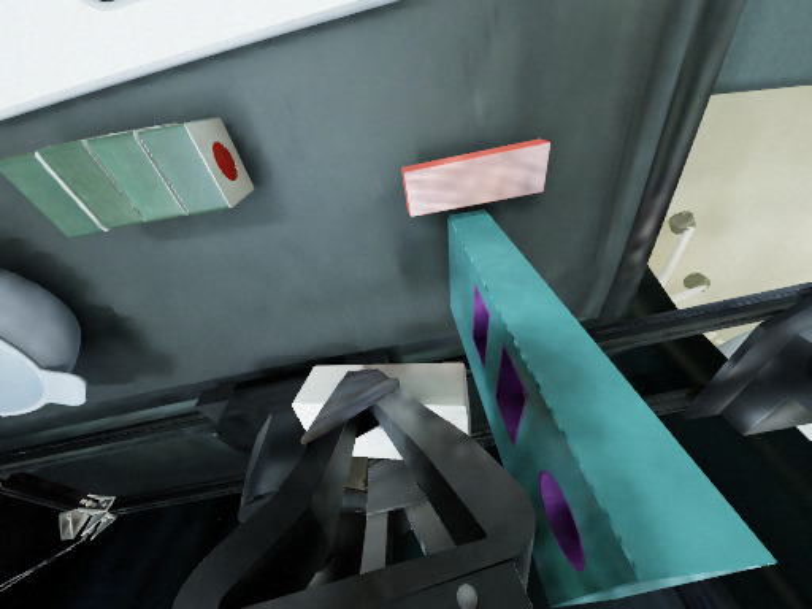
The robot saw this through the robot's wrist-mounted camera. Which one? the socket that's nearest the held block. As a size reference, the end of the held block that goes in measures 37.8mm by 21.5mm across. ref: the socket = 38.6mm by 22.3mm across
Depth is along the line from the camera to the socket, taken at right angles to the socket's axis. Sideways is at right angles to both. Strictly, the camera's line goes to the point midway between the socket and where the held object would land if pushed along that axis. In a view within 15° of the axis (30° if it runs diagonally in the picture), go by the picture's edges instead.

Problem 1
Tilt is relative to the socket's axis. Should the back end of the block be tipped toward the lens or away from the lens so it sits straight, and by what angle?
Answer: Toward the lens, 9°
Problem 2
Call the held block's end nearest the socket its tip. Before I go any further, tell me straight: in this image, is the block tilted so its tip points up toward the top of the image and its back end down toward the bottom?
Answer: No
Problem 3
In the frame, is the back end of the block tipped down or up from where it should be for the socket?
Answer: up
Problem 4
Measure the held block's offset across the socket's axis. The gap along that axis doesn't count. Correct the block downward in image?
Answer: No
